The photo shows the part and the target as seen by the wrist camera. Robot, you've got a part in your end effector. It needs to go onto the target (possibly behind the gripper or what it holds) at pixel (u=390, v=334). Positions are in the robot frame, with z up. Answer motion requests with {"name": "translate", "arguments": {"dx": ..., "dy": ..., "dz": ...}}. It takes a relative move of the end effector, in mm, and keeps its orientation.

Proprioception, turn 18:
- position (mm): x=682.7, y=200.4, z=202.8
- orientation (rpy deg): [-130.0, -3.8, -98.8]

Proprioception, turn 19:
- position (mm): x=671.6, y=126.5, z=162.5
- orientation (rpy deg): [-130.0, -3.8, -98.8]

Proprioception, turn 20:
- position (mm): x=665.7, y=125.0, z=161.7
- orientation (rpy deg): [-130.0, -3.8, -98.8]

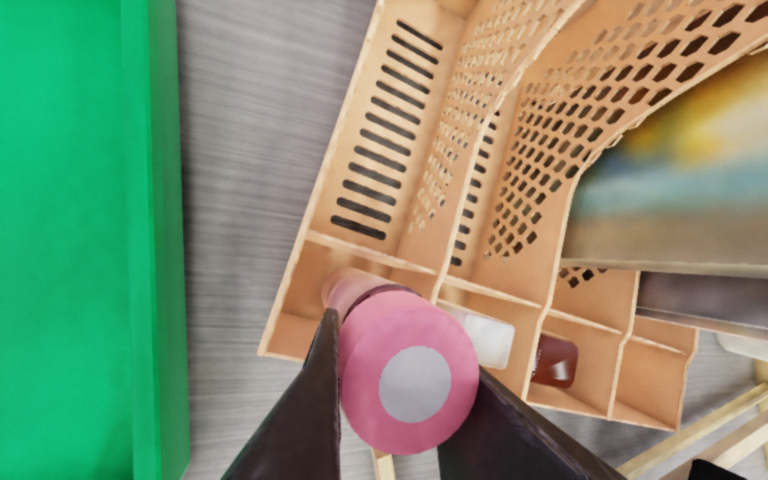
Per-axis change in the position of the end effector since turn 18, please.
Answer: x=-17.0, y=-75.4, z=-41.1
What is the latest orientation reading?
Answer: [-130.0, -3.8, -98.8]
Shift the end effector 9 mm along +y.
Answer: {"name": "translate", "arguments": {"dx": 0.0, "dy": 9.0, "dz": 0.0}}
